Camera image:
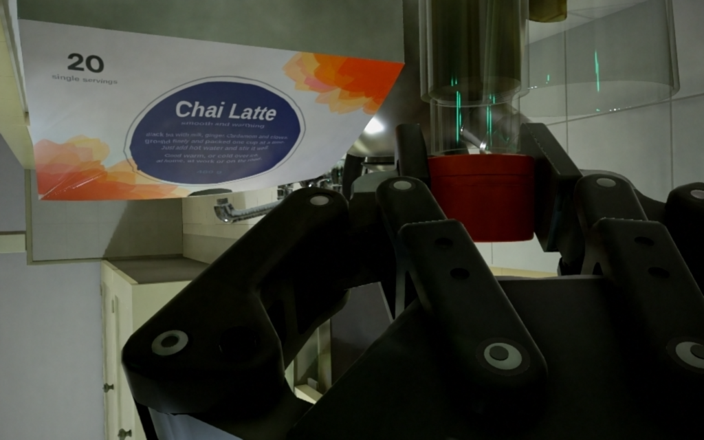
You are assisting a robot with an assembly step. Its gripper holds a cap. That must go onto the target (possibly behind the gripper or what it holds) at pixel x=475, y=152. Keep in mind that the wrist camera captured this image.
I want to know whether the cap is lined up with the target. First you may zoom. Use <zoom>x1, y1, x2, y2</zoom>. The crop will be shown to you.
<zoom>360, 110, 570, 320</zoom>
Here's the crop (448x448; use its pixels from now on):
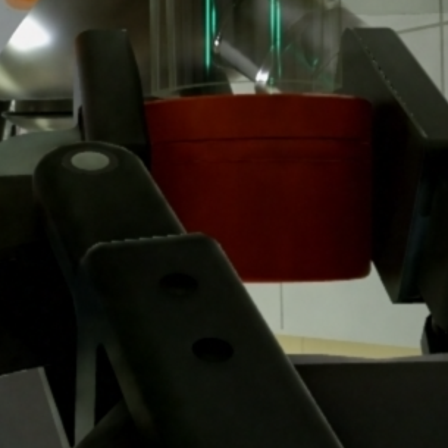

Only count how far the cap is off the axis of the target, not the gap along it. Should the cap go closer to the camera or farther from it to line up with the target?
Farther

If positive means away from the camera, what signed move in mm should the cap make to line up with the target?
+10.7 mm

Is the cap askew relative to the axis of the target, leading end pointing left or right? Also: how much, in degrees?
right, 0.4°

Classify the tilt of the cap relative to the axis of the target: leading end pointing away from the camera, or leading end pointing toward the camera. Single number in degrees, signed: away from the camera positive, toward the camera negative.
+0.1
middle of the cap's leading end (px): (244, 105)
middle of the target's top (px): (245, 90)
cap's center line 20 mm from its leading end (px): (246, 258)
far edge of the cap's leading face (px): (245, 116)
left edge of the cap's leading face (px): (123, 109)
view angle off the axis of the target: 84.1°
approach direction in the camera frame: [-0.02, -1.00, -0.01]
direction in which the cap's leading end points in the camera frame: [-0.01, -1.00, -0.01]
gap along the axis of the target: 3.1 mm
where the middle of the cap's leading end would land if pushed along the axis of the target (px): (244, 82)
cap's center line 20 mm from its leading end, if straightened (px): (247, 258)
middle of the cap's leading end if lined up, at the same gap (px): (245, 112)
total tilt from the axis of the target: 0.4°
